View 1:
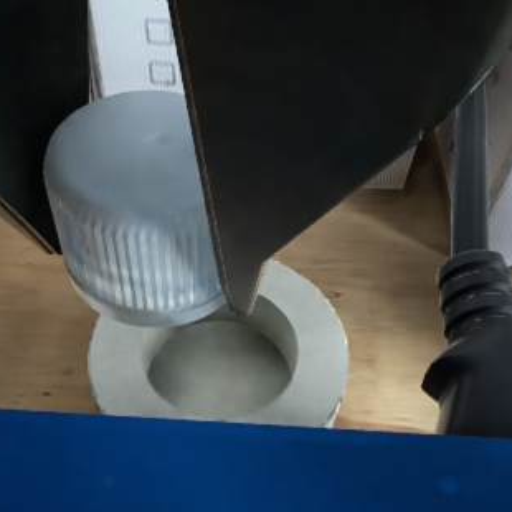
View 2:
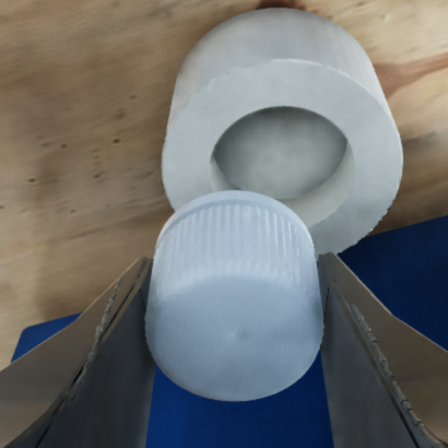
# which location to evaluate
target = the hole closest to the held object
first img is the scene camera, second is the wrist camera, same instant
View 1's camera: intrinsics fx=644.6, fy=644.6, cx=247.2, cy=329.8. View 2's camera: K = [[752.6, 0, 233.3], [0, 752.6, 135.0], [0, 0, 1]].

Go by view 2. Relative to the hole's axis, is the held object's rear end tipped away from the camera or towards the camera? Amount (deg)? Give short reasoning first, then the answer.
If it were straight, the held object would be seen about 37° from end-on
It's seen about 36° from end-on
Its rear end leans 37 - 36 = 1° towards the camera, so its leading end points away from the camera
Answer: towards, 1°
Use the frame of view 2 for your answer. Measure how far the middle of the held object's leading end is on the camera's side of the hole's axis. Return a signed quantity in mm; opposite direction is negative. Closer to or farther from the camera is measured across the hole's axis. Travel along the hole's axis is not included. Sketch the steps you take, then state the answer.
View 2: leading end at [234, 258], hole at [281, 171]
View 1: leading end at [158, 254], hole at [219, 347]
Let g be the gap along the axis, d the offset away from view 2's camera, and s the offset to the right in view 2
s ≈ -10.8 mm
In view 2 it looks 16.4 mm out along the axis: 0.52 g + 0.86 d + 0.05 s = 16.4
In view 1 it looks 16.3 mm out along the axis: 0.53 g - 0.8 d - 0.28 s = 16.3
Solving: g = 28.6 mm, d = 2.4 mm
Answer: -2.4
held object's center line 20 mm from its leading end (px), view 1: [150, 167]
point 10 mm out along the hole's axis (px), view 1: [220, 320]
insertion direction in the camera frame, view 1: [-0.04, 0.56, 0.83]
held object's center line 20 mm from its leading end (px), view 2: [234, 326]
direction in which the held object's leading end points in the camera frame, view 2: [0.01, -0.45, 0.89]
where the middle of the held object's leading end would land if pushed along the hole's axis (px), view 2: [235, 182]
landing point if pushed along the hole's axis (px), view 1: [168, 341]
